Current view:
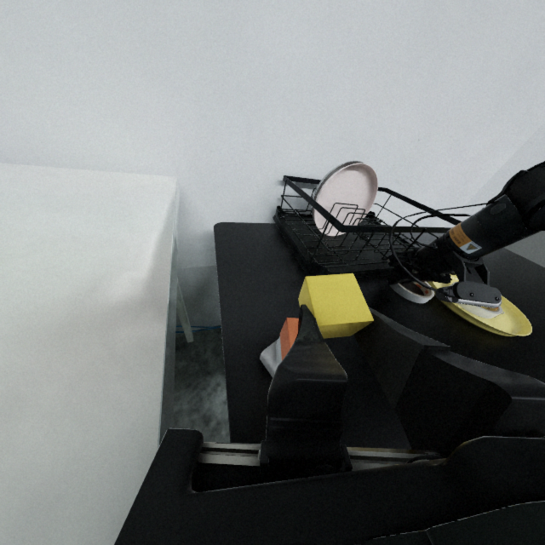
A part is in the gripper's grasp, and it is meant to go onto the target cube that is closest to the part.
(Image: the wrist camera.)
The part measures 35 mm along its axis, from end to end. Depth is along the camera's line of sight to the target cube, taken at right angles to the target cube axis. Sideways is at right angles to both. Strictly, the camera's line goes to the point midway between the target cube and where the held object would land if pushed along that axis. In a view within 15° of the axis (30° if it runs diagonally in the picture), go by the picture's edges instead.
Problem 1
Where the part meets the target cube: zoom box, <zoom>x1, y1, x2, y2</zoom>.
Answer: <zoom>250, 270, 380, 400</zoom>
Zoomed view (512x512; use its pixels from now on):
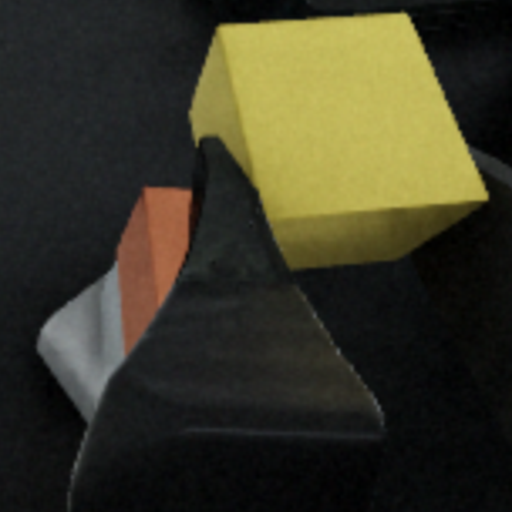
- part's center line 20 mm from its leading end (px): (314,141)
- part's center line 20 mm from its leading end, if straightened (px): (327,122)
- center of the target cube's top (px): (220,252)
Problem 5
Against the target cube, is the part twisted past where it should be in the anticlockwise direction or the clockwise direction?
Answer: anticlockwise
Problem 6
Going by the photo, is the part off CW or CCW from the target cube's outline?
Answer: It's off 4° CCW.
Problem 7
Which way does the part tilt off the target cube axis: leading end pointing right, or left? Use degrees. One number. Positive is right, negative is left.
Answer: 0
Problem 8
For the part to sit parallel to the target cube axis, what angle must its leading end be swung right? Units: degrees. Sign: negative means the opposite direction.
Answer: 0
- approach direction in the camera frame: [-0.17, 0.72, 0.67]
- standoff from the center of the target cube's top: 35.7 mm
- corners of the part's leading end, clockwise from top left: (188,112), (342,100), (398,260), (220,277)
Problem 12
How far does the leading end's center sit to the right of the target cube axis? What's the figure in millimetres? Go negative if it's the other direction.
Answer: +3.0
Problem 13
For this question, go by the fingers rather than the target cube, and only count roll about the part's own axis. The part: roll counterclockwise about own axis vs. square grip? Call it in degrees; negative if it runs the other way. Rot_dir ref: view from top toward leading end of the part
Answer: +7
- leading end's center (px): (286,181)
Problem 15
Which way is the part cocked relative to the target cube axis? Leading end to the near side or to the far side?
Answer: far side
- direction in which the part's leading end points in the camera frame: [0.00, 0.57, 0.82]
